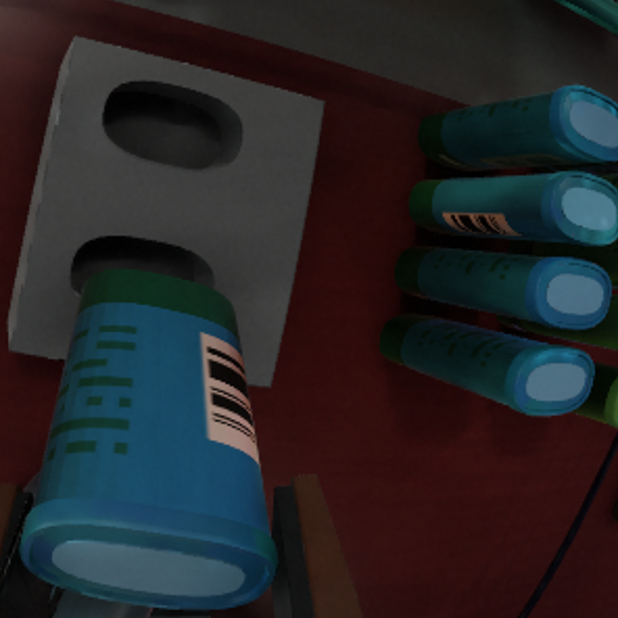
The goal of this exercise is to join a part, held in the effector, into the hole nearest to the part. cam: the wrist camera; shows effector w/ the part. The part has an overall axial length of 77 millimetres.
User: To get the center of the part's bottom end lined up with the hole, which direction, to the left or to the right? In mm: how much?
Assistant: left, 0.2 mm

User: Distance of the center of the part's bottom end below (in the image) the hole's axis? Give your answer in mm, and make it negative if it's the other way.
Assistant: +5.9

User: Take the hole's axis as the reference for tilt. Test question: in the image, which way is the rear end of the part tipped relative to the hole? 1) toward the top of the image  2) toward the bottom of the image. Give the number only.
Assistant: 2

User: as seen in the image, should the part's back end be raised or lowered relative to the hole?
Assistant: it should be raised.

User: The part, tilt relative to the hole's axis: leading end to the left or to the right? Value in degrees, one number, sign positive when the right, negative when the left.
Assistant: +14

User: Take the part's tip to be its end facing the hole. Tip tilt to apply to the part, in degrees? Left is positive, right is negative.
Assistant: +14°

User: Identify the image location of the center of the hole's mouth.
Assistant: x=144, y=280

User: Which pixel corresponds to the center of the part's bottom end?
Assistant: x=157, y=311

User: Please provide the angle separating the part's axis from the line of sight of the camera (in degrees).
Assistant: 33°

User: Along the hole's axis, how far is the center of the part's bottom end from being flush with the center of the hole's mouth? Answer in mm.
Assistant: Can't tell exactly from nearly end-on: probably 0 to 18 mm. A side view would help.

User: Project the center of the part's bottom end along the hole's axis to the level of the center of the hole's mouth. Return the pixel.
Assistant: x=144, y=301

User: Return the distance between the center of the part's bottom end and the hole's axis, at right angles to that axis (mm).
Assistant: 5.9 mm
